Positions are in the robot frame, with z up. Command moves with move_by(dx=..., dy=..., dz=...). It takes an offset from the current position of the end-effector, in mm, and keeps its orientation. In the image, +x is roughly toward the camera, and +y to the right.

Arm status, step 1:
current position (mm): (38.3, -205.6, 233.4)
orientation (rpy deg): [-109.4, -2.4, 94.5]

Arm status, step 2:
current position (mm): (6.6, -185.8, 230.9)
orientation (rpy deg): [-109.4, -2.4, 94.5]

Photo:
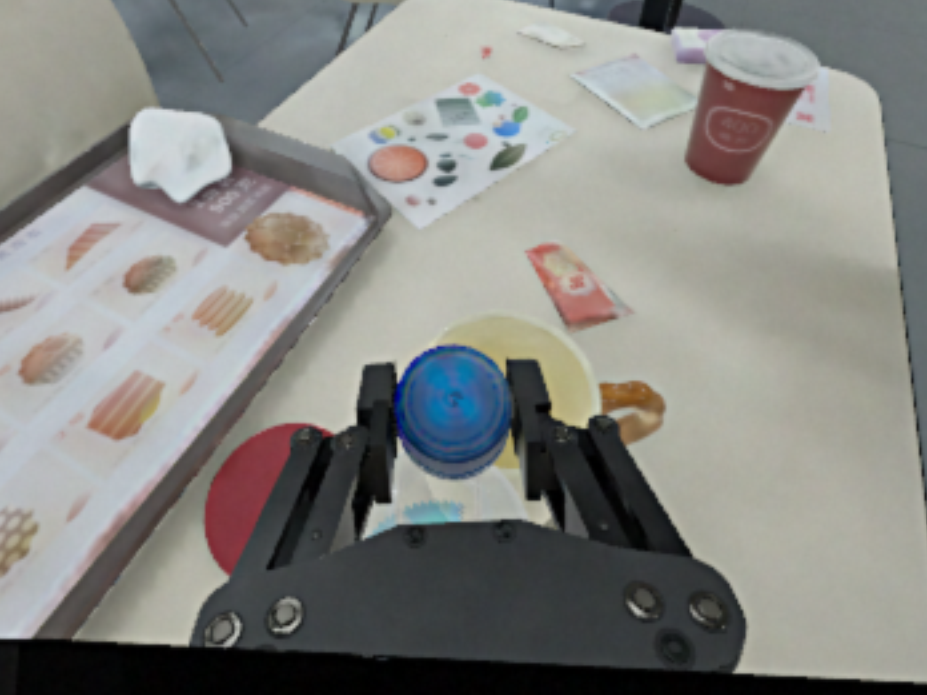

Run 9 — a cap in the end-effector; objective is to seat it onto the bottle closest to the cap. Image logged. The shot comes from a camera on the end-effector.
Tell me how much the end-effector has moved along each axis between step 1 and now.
(-31.7, 19.8, -2.5)
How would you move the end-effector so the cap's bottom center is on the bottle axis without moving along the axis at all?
move_by(dx=12.3, dy=-3.0, dz=0.0)
